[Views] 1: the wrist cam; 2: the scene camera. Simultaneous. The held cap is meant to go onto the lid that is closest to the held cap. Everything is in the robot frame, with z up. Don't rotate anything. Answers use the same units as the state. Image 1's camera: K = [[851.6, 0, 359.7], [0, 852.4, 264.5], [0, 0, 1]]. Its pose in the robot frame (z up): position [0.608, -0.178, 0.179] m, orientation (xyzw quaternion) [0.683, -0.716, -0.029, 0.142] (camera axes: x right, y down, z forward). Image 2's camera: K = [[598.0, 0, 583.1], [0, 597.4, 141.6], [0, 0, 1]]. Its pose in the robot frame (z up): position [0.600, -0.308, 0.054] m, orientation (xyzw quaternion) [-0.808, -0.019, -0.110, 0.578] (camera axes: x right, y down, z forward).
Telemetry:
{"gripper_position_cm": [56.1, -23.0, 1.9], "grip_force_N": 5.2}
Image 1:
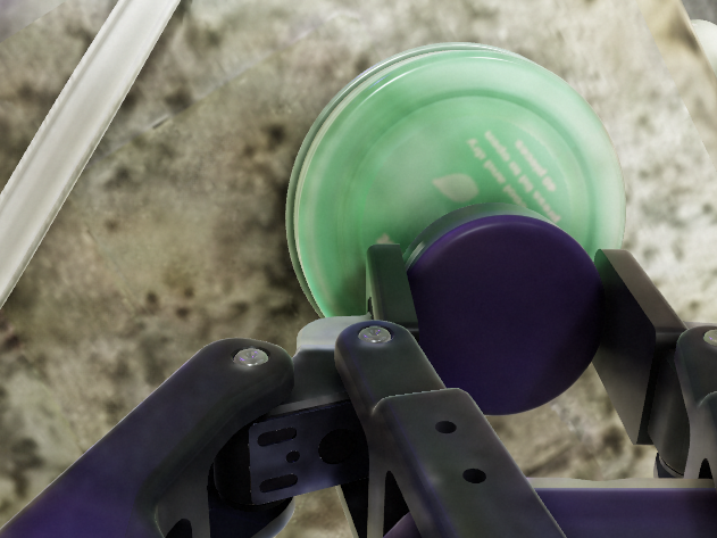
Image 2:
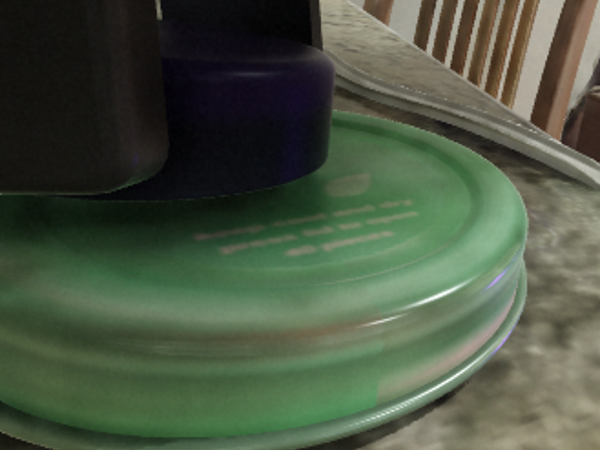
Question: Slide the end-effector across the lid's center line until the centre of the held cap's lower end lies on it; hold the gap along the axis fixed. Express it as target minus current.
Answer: [1.4, 0.3, 0.0]
